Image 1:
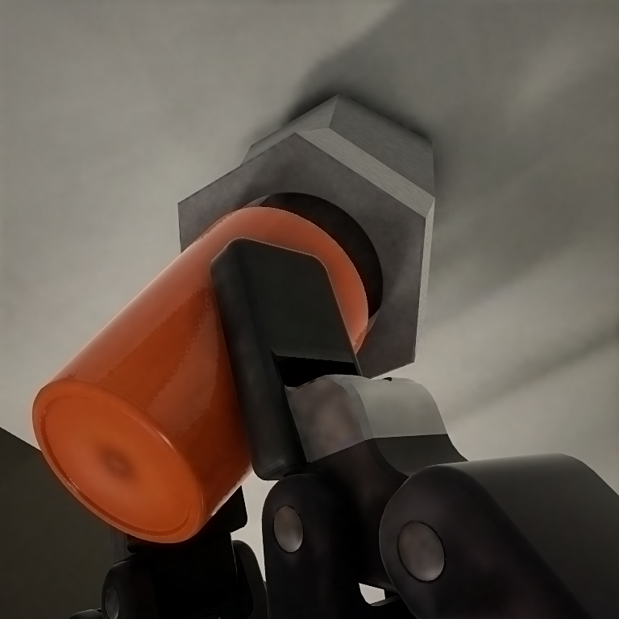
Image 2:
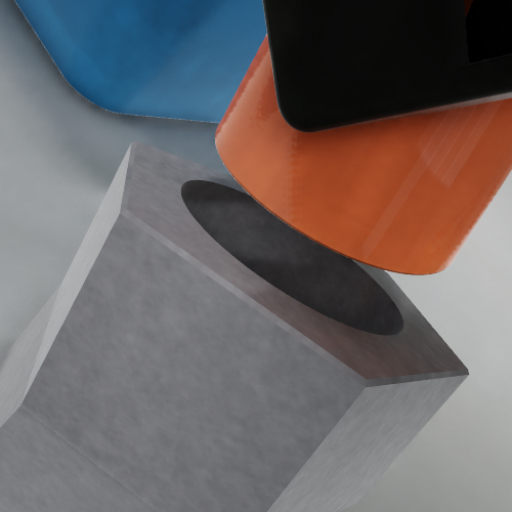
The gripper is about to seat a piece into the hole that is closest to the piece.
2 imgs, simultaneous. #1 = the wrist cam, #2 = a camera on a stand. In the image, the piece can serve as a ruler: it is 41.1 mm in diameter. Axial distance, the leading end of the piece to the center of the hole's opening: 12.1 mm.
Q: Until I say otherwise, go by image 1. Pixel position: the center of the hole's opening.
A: (293, 282)

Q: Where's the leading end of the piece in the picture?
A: (277, 297)

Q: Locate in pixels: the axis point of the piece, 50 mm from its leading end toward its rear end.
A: (124, 455)

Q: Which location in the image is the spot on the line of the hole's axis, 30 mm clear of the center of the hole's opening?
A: (247, 327)

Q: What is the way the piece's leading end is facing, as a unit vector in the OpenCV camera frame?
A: [0.41, -0.48, 0.78]

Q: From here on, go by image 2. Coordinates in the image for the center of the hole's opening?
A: (296, 250)

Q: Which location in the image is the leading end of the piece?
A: (337, 188)

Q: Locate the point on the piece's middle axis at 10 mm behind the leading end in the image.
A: (370, 131)

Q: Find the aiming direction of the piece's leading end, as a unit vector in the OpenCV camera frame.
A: [-0.41, 0.74, 0.53]

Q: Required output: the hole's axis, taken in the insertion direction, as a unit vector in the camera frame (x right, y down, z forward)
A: [-0.52, 0.80, 0.31]

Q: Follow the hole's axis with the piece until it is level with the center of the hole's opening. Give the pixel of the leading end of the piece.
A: (296, 250)

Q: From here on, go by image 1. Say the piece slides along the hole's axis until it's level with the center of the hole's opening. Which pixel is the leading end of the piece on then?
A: (293, 282)

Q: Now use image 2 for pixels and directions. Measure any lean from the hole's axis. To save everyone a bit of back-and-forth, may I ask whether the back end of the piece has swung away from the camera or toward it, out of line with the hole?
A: Toward

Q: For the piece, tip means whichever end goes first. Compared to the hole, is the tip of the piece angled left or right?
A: Right.

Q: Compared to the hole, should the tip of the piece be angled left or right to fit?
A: Left.

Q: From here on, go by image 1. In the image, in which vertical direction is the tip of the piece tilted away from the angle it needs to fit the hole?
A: Up

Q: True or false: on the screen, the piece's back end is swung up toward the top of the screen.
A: False
